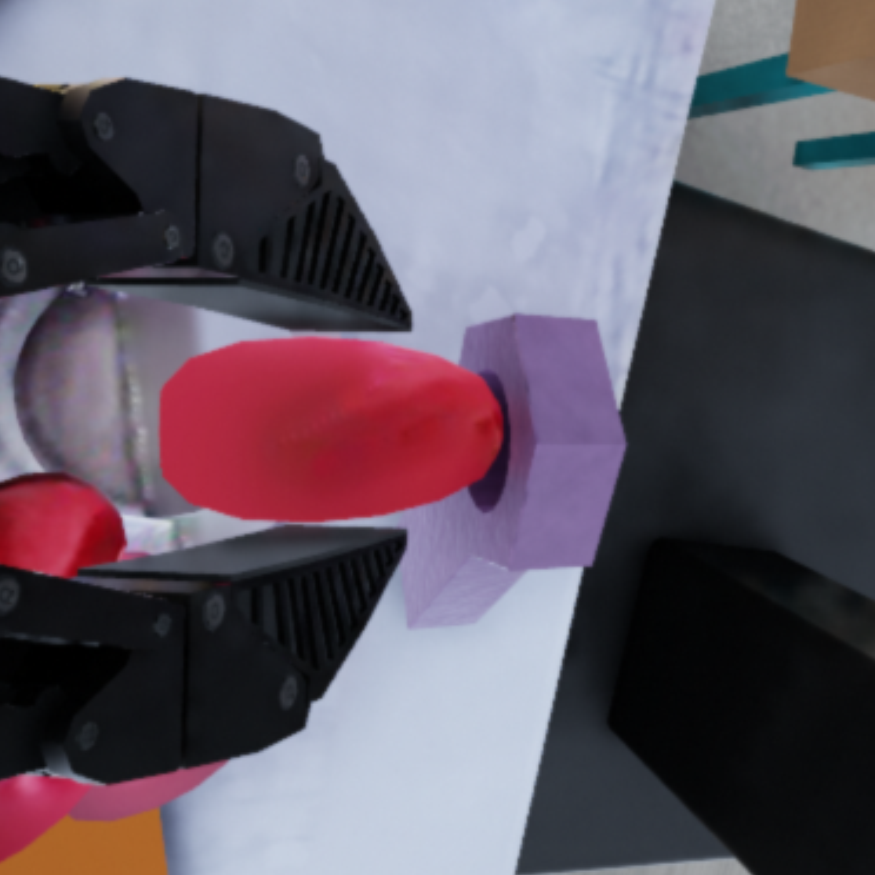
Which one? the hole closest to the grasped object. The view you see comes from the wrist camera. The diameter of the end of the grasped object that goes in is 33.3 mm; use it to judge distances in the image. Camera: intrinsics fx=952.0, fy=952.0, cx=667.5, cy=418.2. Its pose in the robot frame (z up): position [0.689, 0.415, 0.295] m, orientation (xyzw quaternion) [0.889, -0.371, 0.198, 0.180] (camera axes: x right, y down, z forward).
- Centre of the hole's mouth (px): x=484, y=440
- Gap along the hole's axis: 1.6 mm
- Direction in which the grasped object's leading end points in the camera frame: [0.91, 0.00, 0.41]
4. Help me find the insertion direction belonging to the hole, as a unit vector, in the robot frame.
[0.66, -0.75, 0.00]
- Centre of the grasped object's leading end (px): x=499, y=427
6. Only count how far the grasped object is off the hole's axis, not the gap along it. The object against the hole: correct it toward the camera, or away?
away
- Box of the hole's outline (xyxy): [462, 367, 510, 513]
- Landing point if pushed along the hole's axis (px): x=506, y=427
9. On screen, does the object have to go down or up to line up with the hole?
Down
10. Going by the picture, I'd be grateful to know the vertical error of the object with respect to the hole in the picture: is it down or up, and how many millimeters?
Up, 3.0 mm
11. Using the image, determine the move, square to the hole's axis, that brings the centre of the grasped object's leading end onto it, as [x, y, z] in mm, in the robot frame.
[-4.3, -3.7, -13.7]
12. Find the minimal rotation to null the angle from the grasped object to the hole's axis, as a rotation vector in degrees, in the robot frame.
[4, 3, -2]
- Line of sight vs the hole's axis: 71 degrees
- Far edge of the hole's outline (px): x=462, y=439
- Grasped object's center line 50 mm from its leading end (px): x=258, y=429
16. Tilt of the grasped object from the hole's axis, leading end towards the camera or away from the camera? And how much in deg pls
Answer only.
Towards, 6 degrees
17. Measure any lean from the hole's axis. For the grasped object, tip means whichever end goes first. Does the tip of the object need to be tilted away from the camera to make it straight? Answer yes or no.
yes
